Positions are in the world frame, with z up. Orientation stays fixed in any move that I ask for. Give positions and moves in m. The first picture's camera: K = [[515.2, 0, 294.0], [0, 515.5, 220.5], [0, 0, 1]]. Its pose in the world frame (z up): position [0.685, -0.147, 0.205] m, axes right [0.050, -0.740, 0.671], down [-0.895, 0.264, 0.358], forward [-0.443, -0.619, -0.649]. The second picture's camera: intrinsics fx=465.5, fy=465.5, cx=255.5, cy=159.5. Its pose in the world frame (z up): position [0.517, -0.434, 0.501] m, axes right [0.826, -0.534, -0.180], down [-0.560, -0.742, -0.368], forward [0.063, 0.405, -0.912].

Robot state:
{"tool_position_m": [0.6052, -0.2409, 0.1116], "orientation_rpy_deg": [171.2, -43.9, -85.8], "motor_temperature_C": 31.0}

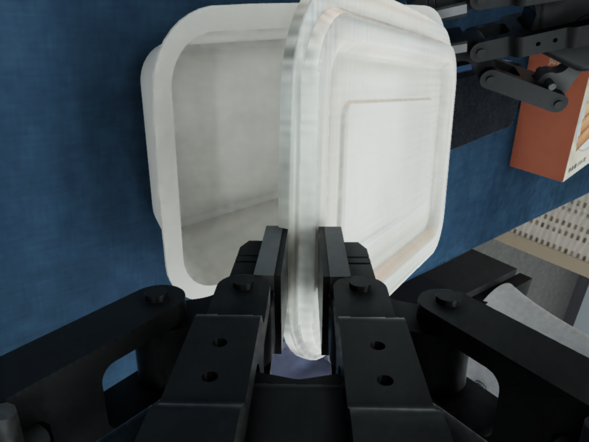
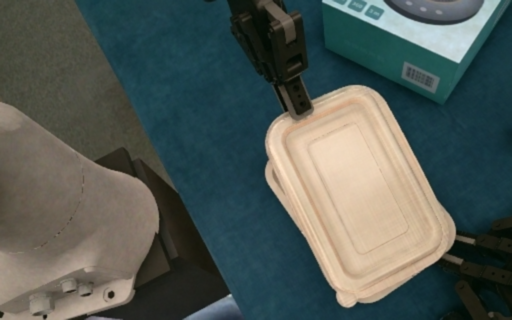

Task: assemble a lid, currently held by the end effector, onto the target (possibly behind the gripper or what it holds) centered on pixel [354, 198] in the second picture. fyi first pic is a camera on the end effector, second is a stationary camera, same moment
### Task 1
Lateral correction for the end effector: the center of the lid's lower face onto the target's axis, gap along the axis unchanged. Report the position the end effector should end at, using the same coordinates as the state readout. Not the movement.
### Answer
[0.6042, -0.2400, 0.1116]
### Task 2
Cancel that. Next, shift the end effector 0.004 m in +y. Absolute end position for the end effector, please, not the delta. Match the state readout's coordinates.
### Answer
[0.6052, -0.2369, 0.1116]
